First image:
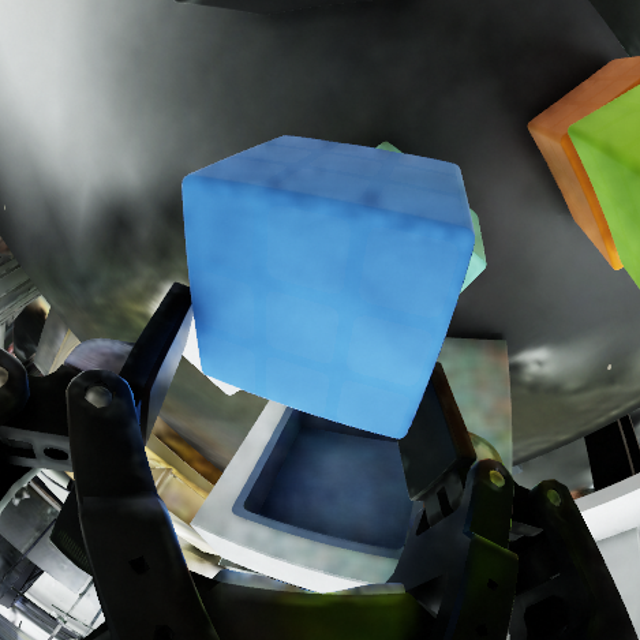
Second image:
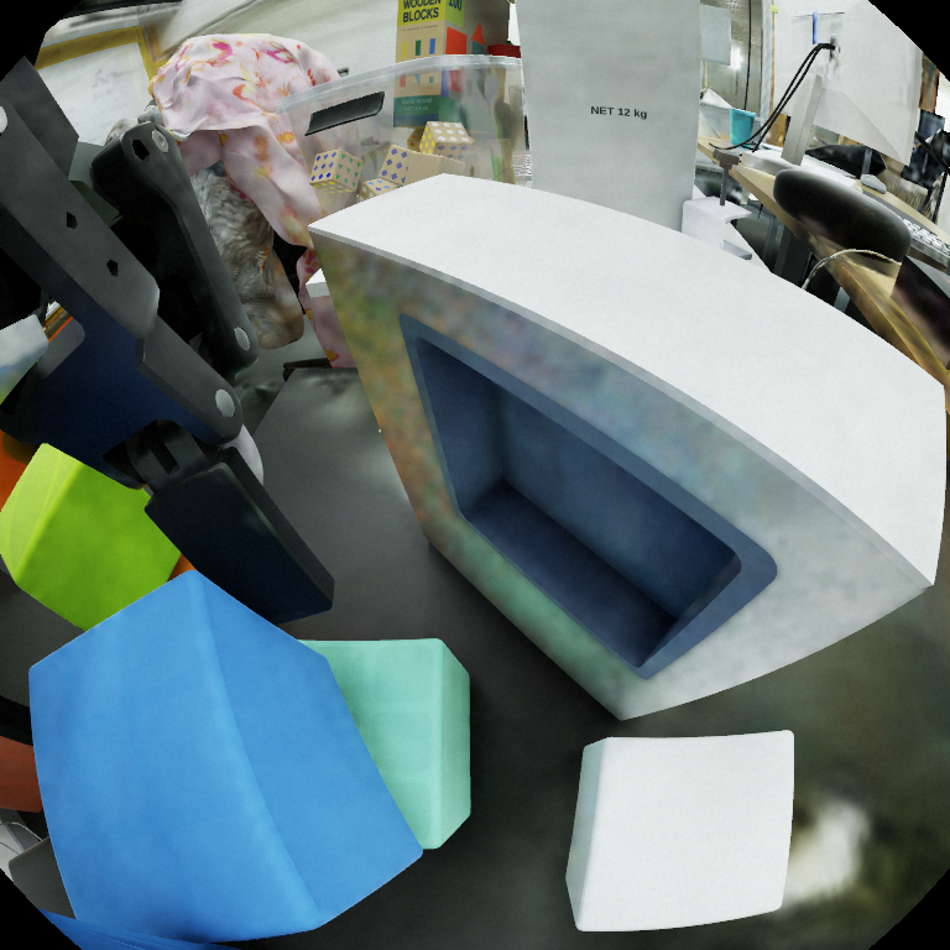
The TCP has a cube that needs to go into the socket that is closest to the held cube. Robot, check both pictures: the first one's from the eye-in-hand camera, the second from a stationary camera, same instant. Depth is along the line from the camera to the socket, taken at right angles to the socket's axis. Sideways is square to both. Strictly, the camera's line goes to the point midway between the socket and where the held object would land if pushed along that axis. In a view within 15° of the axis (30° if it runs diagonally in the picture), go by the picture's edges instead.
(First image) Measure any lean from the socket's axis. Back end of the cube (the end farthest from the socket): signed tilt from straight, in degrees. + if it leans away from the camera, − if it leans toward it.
-4.9°

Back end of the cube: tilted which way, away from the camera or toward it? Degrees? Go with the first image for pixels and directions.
Toward the camera, 4.9°

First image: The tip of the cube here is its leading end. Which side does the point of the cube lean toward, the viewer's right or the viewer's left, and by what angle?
The viewer's left, 11.5°

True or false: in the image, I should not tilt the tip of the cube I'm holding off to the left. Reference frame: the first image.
True

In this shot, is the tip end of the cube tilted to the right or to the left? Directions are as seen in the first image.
It's tilted to the left.

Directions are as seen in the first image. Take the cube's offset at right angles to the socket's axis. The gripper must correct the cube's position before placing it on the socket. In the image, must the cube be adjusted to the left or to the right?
To the left

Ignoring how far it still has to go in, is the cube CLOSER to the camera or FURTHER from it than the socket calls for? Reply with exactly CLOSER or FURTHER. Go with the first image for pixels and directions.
FURTHER

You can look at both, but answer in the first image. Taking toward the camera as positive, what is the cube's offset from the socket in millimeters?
-7 mm
